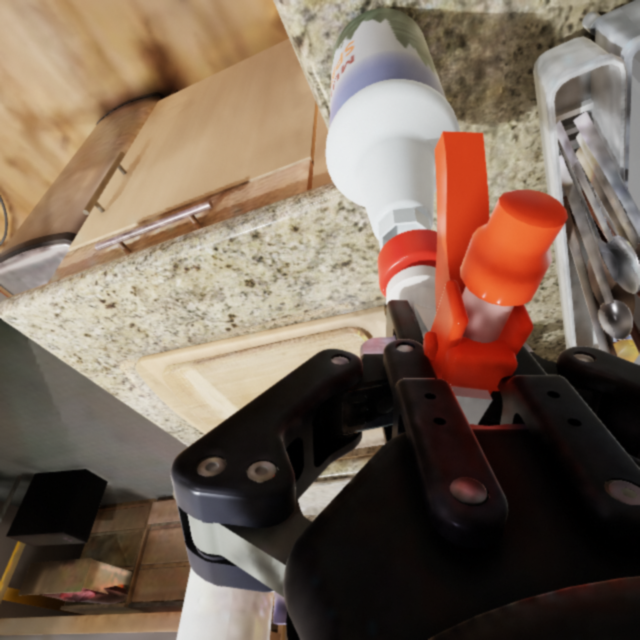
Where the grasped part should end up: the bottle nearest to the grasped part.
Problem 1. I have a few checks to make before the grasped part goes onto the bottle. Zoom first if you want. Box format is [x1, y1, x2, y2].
[290, 60, 590, 360]
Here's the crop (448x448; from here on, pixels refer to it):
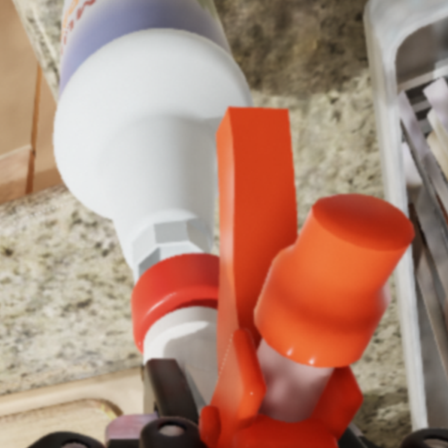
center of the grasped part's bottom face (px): (188, 298)
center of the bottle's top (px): (172, 272)
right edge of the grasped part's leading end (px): (247, 288)
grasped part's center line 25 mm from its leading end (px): (198, 361)
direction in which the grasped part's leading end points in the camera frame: [0.03, -0.75, 0.66]
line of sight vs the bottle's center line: 40.4 degrees
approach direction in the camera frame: [0.03, -0.76, 0.65]
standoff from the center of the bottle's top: 33 mm

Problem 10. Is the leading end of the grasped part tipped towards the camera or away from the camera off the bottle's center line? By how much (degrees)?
0.6 degrees away

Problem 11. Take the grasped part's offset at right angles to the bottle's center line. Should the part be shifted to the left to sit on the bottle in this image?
Yes

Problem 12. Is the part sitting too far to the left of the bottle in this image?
No

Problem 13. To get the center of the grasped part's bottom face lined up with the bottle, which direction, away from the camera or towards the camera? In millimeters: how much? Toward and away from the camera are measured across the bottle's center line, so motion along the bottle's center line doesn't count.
17 mm away

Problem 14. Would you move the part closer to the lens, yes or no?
No
